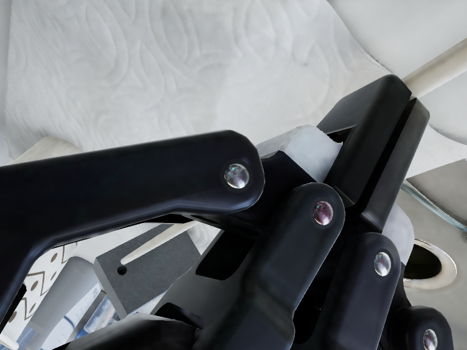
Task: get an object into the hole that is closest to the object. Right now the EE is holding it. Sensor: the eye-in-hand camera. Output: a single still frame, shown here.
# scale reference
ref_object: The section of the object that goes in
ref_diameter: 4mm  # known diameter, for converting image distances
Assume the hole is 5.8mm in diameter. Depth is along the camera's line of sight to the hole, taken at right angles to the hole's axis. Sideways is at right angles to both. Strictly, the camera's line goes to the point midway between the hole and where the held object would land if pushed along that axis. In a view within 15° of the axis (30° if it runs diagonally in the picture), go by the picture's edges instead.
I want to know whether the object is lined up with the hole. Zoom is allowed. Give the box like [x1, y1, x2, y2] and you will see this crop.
[80, 230, 180, 330]
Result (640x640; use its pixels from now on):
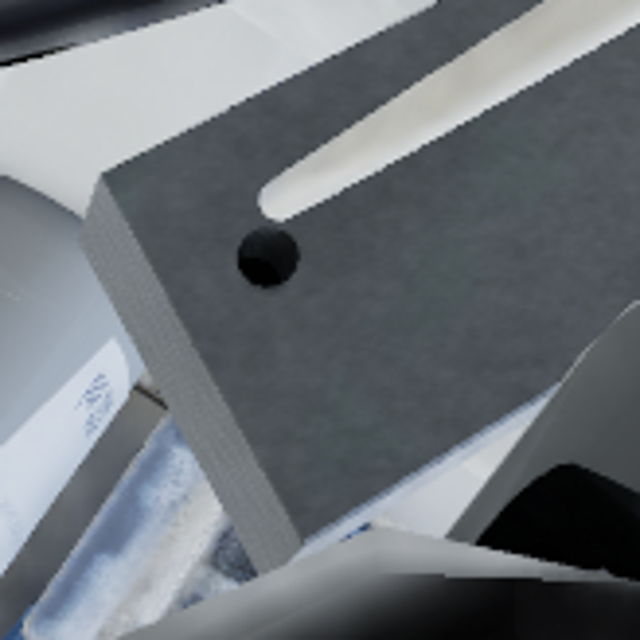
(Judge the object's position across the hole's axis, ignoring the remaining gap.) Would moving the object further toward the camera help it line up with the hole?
No
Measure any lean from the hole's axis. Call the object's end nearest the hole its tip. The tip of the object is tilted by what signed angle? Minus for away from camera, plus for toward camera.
+6°
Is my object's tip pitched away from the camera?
No.
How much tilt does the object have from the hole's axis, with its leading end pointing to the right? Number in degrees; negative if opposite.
-13
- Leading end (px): [275, 202]
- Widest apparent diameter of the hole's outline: 63 px
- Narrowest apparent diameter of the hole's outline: 60 px
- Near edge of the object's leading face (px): [266, 219]
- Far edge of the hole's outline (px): [283, 230]
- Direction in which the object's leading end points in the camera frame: [-0.58, 0.39, 0.71]
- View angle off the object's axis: 25°
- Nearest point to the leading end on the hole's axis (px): [303, 195]
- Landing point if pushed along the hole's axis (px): [241, 263]
